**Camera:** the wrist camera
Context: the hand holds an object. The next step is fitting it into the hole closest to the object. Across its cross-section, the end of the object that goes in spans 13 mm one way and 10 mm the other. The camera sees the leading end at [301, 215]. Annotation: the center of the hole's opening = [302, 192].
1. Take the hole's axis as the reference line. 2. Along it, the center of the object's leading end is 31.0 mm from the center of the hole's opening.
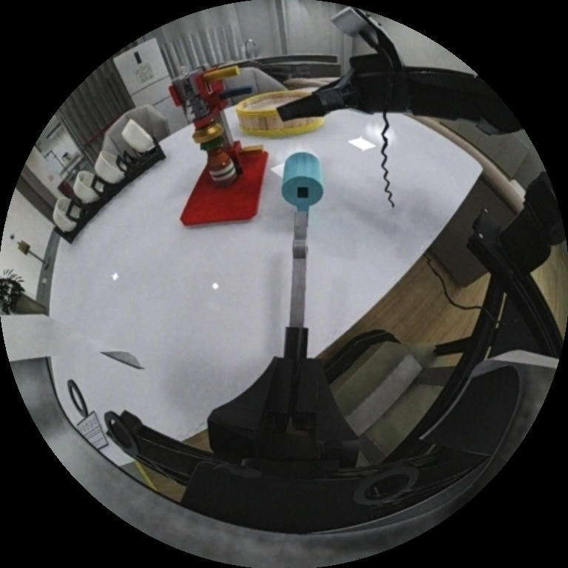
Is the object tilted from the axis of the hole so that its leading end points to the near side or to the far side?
near side
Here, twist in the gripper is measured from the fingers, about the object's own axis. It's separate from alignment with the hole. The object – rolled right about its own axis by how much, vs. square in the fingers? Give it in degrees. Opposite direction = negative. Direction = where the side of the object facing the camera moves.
-6.9
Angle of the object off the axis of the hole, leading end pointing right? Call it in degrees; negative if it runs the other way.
+0.5
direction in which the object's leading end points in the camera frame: [0.06, -0.97, 0.23]
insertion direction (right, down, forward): [0.06, -0.92, 0.38]
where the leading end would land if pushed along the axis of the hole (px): [302, 192]
